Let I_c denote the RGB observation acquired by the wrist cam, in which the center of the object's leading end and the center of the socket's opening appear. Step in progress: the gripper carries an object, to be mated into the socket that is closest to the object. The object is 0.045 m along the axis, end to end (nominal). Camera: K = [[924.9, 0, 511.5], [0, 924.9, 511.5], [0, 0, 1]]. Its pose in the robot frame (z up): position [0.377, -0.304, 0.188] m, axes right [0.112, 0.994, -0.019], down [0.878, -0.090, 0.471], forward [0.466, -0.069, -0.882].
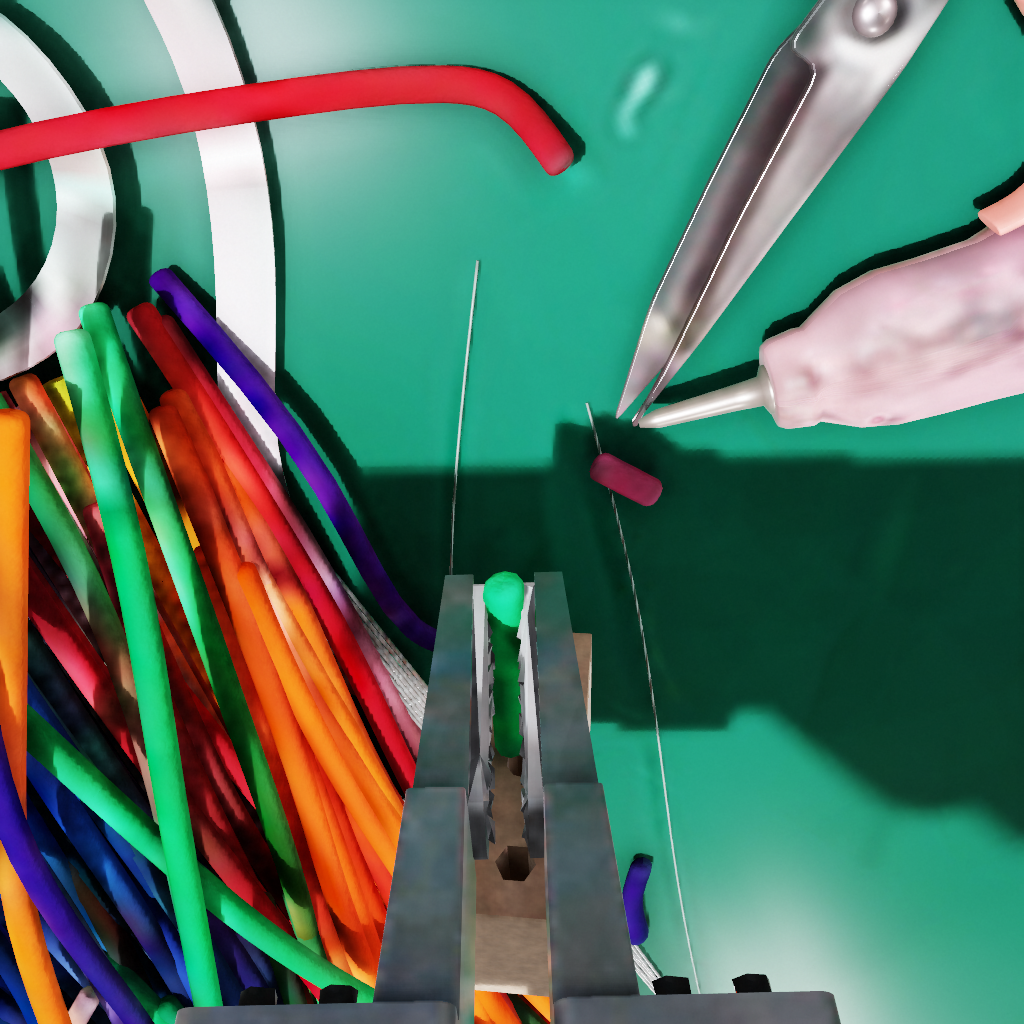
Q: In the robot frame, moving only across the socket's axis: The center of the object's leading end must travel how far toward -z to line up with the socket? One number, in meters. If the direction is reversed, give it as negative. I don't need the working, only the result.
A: -0.0021

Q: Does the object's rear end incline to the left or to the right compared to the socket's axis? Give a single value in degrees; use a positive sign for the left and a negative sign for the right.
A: -0.9

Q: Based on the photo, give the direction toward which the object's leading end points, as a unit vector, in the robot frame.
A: [0.96, -0.08, -0.26]

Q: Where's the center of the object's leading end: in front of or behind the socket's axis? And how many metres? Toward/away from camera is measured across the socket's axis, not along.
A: behind, 0.0024 m

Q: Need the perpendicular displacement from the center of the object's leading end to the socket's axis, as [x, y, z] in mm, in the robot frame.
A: [0.7, 2.5, 2.1]
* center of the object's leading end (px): (512, 746)
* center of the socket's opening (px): (526, 760)
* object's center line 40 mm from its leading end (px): (504, 603)
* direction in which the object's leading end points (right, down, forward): [0.03, 0.73, 0.68]
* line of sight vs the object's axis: 32.8°
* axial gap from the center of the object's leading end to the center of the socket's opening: 0.0011 m
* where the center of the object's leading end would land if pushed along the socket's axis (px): (512, 750)
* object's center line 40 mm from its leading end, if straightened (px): (500, 602)
